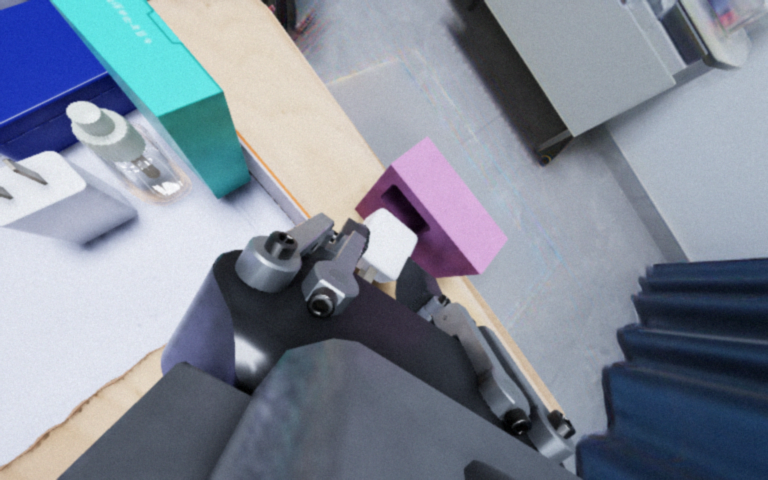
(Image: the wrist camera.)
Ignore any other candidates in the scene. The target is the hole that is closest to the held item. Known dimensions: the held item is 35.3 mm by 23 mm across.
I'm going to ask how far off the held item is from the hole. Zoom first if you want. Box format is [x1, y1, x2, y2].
[310, 130, 480, 300]
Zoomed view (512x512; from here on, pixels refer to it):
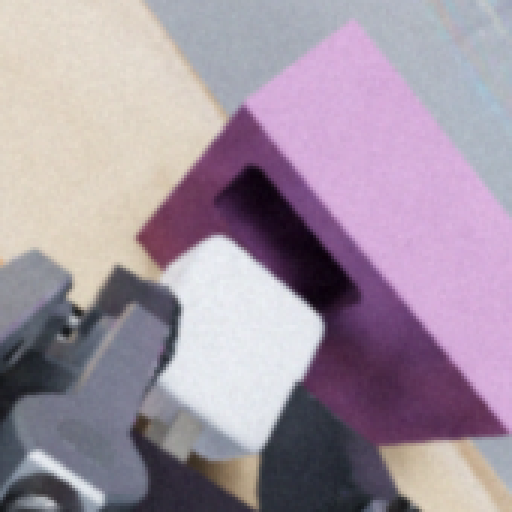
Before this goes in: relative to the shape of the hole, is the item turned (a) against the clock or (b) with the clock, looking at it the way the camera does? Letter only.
b
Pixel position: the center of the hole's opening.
x=284, y=247
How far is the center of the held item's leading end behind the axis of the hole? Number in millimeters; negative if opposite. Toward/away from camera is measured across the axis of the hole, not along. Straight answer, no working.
10.8
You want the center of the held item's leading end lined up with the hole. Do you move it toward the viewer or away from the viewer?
toward
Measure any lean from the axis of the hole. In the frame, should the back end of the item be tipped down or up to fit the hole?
up
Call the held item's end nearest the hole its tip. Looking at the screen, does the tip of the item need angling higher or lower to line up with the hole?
Lower
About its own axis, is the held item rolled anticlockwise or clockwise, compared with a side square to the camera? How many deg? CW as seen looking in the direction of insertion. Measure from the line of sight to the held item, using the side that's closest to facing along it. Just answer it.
19.6° clockwise
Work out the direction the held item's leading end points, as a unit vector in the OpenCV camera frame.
[0.43, -0.77, 0.47]
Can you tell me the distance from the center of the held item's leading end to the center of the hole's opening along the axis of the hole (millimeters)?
7.0
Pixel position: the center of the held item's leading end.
x=251, y=286
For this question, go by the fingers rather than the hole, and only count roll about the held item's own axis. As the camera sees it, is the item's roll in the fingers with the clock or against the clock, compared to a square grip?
with the clock
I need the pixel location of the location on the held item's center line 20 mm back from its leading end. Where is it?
x=214, y=353
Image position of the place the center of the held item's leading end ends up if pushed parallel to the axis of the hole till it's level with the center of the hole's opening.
x=271, y=269
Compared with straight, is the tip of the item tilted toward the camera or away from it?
The tip is tilted 6.5° away from the camera.
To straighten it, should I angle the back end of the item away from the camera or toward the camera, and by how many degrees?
Away from the camera, 6.5 degrees
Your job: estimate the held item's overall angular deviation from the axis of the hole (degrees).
17.0
